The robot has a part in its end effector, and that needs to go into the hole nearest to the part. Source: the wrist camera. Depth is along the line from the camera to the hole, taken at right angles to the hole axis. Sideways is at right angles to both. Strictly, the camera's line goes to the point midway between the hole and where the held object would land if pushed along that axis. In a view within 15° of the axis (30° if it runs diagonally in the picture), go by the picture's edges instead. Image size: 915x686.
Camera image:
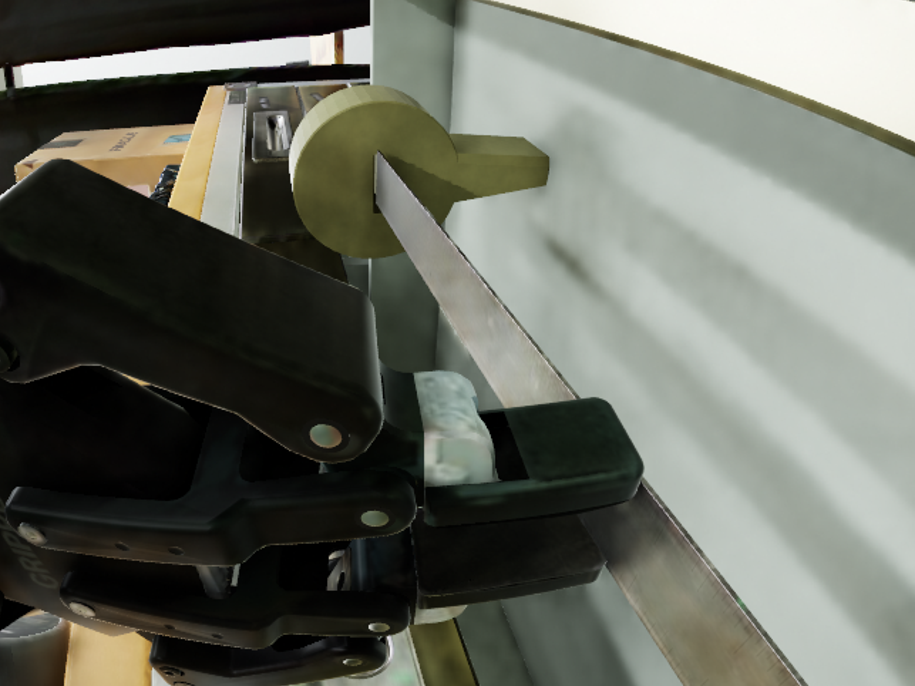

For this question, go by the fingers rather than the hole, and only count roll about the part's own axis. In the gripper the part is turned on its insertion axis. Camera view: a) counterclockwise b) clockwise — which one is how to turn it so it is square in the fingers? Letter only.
a
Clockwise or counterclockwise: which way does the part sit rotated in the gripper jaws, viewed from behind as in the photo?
Clockwise
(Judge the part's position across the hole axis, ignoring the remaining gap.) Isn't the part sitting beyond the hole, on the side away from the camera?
No
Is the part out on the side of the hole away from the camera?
No
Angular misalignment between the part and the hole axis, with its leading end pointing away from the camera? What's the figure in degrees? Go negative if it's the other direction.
1
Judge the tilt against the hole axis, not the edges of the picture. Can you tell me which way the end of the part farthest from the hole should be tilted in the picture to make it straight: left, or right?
Left
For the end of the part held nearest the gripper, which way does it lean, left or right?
right
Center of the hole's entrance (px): (378, 184)
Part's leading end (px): (377, 176)
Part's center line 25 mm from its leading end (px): (391, 196)
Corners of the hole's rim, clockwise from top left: (373, 154), (384, 153), (384, 212), (373, 213)
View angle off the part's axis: 24 degrees
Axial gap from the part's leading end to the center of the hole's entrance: 3.4 mm
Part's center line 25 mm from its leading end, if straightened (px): (389, 198)
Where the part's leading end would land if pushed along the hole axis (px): (376, 174)
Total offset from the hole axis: 5.4 mm
